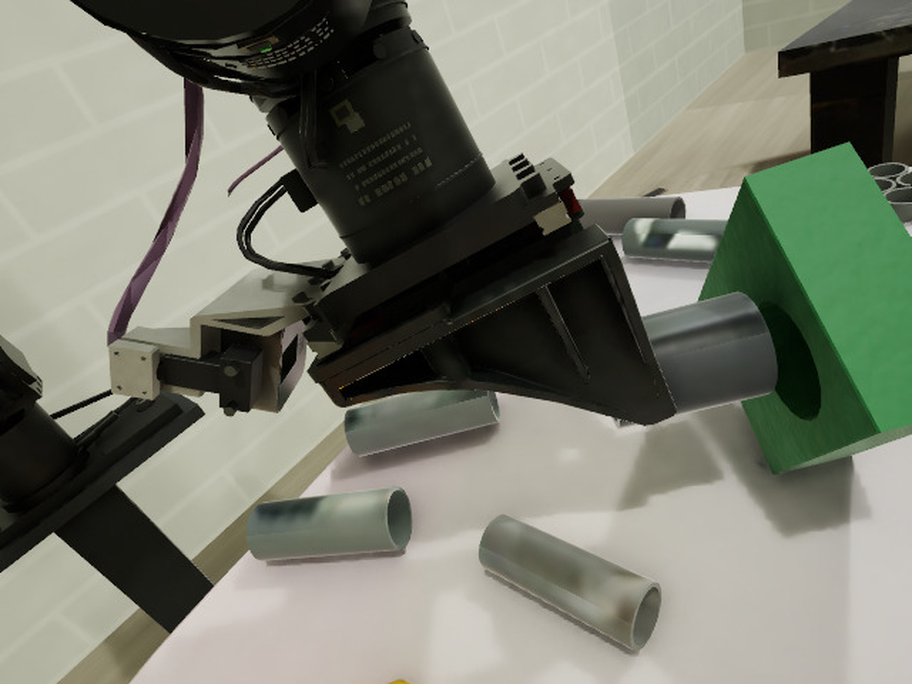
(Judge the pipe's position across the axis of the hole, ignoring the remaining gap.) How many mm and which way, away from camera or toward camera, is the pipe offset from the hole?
2.1 mm away from the camera.
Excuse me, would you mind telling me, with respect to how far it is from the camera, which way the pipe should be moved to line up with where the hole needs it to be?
Nearer the camera
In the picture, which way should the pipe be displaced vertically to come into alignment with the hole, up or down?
Down
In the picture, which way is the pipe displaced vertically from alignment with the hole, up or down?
Up
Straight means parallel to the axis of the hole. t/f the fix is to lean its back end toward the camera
false
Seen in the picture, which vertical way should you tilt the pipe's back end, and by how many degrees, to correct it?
Down, 2°
